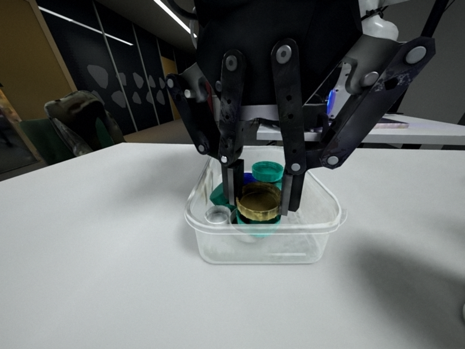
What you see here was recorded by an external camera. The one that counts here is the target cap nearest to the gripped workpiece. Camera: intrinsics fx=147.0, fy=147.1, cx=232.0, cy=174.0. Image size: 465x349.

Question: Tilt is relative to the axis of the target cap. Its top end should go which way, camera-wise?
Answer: Away from the camera.

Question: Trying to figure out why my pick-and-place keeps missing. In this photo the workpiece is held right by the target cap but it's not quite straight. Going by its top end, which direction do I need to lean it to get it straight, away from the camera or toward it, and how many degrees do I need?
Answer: Away from the camera, 5°
